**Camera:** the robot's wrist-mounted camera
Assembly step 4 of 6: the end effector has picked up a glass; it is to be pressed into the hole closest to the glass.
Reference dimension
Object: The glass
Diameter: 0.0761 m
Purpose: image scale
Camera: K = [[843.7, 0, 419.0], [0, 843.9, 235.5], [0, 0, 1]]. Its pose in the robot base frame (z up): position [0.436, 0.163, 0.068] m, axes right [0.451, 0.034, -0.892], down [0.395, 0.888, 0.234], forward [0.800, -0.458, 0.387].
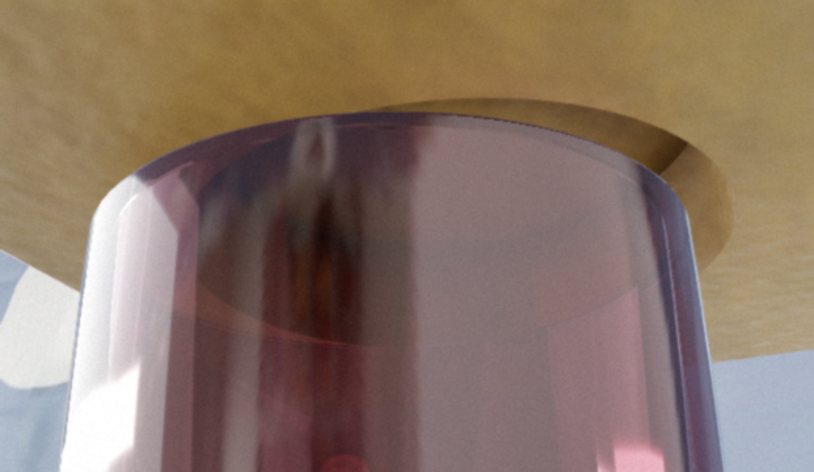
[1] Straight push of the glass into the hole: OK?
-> No. Tilt the glass's back end 3 deg toward the viewer, pivoting on its leading end. Move the glass 8.9 mm to the right and 9.0 mm away from the viewer. Then slide it straight in.
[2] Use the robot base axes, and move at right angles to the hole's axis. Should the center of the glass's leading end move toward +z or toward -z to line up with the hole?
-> -z
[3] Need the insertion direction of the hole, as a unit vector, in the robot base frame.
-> [0.00, -1.00, 0.00]
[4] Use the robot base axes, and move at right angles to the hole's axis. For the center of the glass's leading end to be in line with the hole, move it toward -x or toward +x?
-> +x
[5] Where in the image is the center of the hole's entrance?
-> x=456, y=258
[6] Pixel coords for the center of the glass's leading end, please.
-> x=393, y=266
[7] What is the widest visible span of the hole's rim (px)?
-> 556
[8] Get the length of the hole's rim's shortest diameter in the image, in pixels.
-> 250
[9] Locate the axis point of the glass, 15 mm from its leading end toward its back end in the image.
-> x=394, y=376
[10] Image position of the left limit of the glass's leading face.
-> x=109, y=275
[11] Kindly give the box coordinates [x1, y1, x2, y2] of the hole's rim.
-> [181, 98, 735, 349]
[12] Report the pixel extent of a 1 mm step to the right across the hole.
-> 6.9
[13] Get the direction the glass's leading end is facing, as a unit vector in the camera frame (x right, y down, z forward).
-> [-0.02, -0.91, 0.41]
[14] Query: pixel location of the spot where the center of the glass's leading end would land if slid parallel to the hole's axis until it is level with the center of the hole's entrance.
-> x=392, y=232
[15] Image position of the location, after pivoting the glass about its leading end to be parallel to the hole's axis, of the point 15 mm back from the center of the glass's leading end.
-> x=395, y=374
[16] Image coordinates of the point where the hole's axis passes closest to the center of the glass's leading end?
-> x=458, y=290
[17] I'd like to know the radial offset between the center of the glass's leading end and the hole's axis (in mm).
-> 12.7
